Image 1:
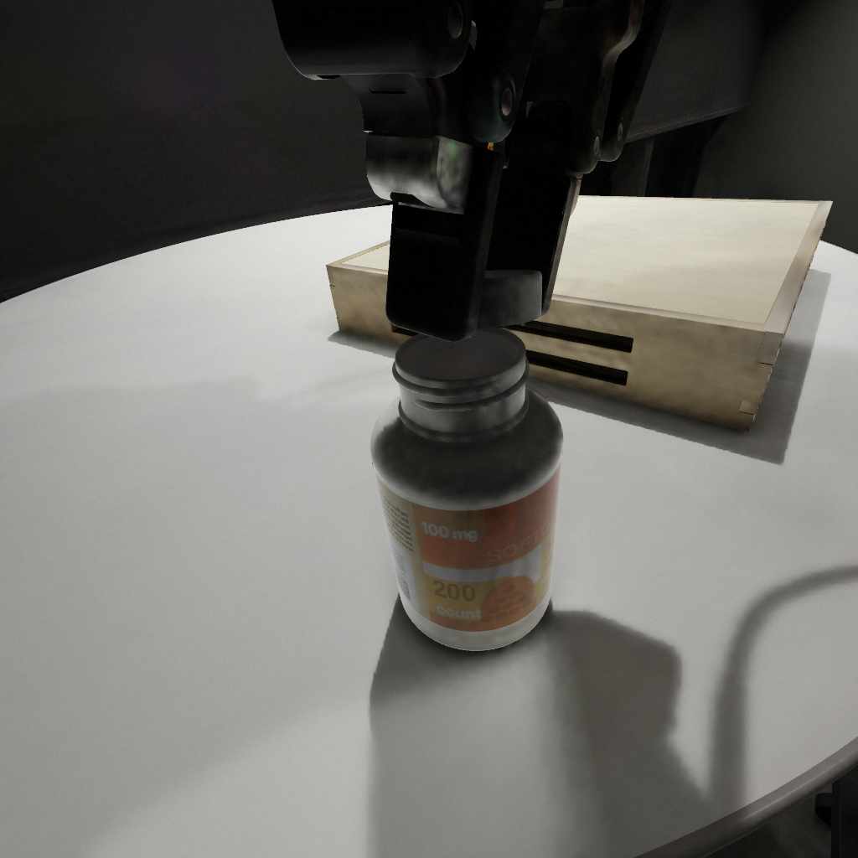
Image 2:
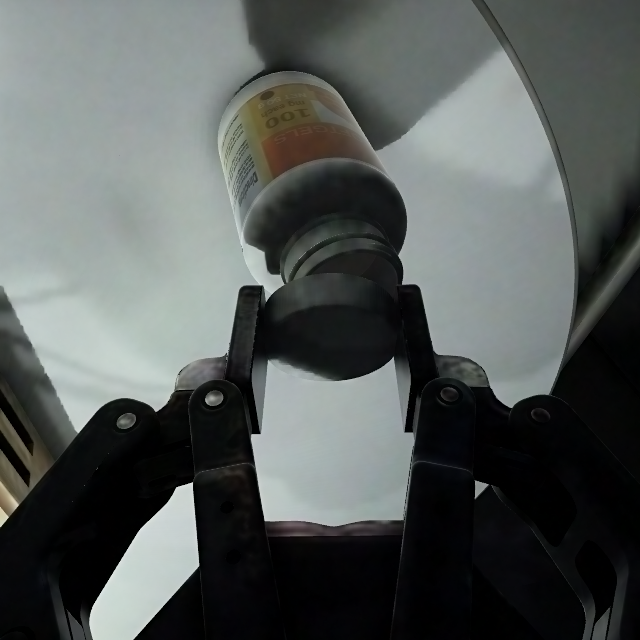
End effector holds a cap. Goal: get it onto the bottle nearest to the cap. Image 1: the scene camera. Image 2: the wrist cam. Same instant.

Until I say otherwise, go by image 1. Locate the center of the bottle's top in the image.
[459, 349]

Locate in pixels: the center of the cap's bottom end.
[465, 317]

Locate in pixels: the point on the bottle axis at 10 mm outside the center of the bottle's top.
[457, 313]

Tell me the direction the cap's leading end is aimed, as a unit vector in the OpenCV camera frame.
[0.06, 0.93, 0.35]

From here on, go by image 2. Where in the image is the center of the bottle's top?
[349, 293]

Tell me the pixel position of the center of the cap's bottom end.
[329, 316]

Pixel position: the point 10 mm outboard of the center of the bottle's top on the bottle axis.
[358, 316]

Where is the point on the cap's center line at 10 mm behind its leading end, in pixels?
[330, 344]

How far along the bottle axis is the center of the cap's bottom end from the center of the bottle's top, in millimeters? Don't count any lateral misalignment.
6 mm

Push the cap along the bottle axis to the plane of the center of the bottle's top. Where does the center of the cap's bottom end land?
[325, 304]

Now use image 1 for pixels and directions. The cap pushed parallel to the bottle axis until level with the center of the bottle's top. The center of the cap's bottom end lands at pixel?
[466, 336]

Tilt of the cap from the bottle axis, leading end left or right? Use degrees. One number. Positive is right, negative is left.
-1

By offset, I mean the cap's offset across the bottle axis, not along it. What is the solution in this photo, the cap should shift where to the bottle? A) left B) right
A

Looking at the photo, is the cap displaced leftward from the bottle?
No

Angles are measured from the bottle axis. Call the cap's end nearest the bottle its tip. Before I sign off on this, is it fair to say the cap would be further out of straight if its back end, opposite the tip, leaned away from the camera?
Yes

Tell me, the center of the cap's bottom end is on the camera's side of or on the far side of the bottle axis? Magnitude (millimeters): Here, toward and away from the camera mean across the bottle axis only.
Far side, 8 mm

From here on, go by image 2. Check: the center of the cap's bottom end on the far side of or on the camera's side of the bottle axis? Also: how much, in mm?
0 mm
